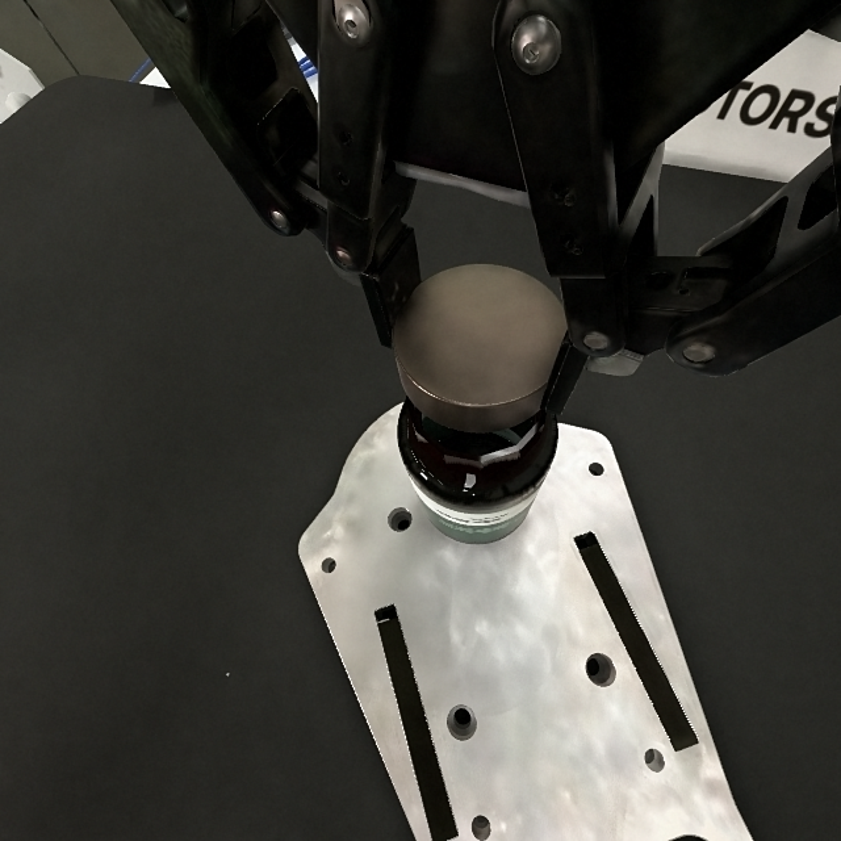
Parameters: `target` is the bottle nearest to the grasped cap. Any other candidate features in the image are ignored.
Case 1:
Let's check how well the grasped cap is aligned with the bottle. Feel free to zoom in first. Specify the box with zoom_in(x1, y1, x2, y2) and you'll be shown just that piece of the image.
zoom_in(360, 220, 620, 480)
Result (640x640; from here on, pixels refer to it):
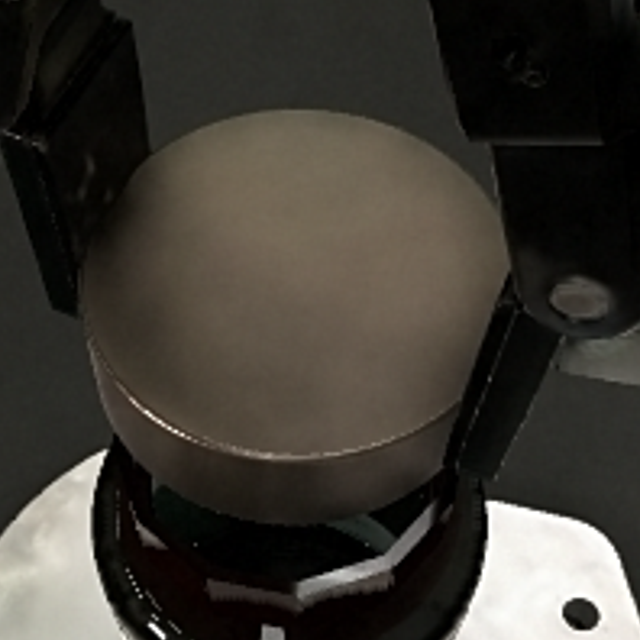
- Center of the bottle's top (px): (286, 429)
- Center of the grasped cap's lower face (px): (288, 348)
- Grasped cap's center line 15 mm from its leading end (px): (294, 282)
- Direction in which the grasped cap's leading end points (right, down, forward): [0.07, 0.44, 0.90]
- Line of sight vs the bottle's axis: 29 degrees
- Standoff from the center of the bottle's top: 3 mm
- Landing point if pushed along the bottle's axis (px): (288, 359)

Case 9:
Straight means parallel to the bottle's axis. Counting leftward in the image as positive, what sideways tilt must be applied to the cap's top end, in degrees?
2°

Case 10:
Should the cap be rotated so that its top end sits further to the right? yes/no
no

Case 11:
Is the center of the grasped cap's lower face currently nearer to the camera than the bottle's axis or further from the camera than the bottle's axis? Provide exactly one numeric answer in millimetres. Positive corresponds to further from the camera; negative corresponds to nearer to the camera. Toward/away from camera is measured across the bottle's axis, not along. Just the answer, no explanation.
11

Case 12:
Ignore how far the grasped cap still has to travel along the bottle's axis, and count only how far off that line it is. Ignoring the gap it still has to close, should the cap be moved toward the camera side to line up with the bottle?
Yes

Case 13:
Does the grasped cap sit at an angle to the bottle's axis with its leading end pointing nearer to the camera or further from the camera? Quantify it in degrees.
Nearer, 1 degree
